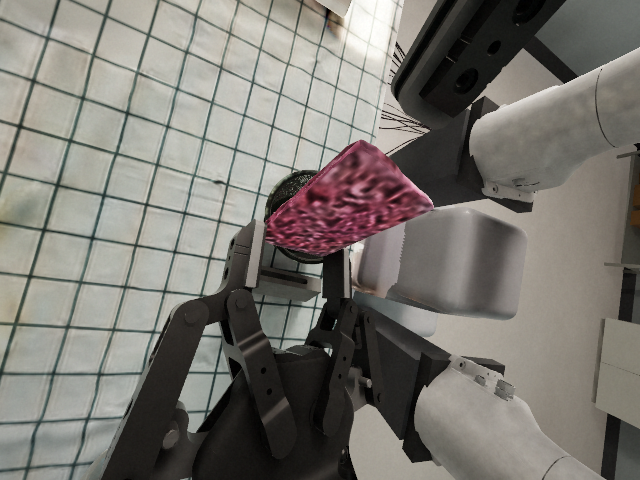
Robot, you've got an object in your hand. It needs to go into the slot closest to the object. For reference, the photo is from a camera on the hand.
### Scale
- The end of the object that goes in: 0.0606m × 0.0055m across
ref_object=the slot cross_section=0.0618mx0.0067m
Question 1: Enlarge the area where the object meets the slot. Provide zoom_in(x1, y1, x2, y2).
zoom_in(160, 0, 500, 340)
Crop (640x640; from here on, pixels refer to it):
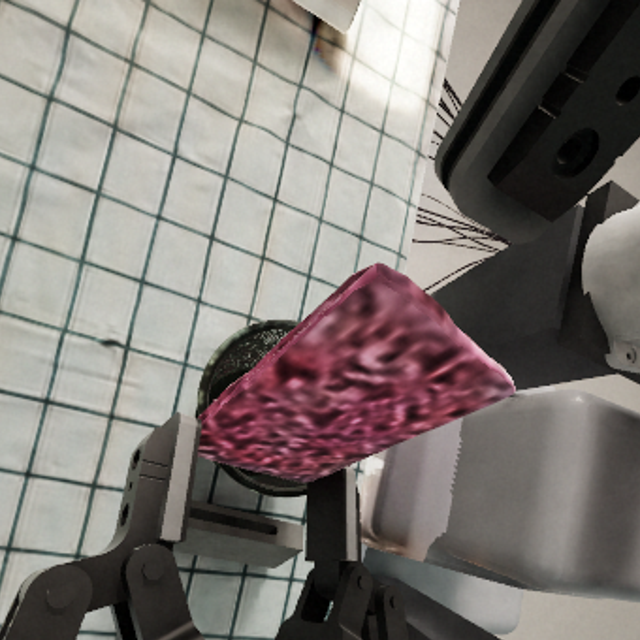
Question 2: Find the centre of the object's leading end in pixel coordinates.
[247, 464]
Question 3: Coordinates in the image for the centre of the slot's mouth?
[232, 521]
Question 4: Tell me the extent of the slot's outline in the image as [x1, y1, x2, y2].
[181, 505, 277, 536]
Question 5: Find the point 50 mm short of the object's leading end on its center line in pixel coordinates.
[335, 412]
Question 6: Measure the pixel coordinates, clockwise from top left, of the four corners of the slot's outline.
[183, 505], [277, 526], [277, 536], [181, 515]
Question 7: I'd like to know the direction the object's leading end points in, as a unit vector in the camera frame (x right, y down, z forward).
[-0.63, 0.34, 0.70]
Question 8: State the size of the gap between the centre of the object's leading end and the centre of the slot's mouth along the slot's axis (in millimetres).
87.2 mm
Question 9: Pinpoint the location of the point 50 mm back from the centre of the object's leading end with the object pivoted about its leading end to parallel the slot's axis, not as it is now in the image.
[312, 384]
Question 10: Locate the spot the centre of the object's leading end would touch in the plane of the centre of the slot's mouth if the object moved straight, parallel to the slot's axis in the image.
[187, 538]
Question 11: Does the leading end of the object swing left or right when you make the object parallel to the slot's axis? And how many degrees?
Right, 10°
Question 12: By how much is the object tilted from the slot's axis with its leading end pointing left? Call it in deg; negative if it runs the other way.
10
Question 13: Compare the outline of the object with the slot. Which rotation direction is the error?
Counterclockwise
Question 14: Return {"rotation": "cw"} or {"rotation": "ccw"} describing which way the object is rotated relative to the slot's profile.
{"rotation": "ccw"}
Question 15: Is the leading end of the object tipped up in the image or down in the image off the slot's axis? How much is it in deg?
Up, 7°
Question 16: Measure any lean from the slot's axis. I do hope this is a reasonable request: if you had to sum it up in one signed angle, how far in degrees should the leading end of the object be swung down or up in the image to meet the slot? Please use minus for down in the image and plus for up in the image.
-7°
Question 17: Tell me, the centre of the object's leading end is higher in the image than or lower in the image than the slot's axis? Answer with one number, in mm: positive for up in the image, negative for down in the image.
-15.9
